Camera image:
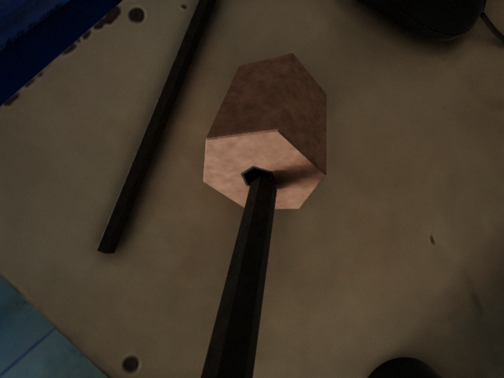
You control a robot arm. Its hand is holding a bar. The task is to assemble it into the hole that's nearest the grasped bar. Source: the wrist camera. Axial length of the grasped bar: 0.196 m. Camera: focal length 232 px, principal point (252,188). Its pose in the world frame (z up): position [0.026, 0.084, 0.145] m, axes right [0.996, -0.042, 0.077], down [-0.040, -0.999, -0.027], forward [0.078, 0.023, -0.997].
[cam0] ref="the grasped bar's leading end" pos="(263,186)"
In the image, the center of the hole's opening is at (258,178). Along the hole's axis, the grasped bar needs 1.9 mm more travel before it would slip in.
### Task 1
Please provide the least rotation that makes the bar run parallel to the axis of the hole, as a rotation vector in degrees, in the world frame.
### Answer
[10, -3, 1]
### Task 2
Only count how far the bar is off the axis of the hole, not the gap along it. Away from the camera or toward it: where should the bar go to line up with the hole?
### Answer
Toward it
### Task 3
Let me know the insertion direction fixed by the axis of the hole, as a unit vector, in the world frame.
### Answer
[0.26, 0.80, -0.54]
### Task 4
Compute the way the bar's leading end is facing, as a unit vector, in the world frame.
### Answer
[0.25, 0.68, -0.69]
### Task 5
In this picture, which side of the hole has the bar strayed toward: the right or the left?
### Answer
It has strayed toward the right.
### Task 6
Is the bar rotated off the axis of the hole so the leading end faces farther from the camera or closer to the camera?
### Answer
farther
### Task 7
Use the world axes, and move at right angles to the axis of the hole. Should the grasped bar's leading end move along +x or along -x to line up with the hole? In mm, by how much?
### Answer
2.4 mm -x
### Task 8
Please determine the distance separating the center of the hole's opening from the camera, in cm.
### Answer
8.7 cm
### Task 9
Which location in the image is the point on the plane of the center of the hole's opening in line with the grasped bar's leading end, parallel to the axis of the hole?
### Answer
(264,182)
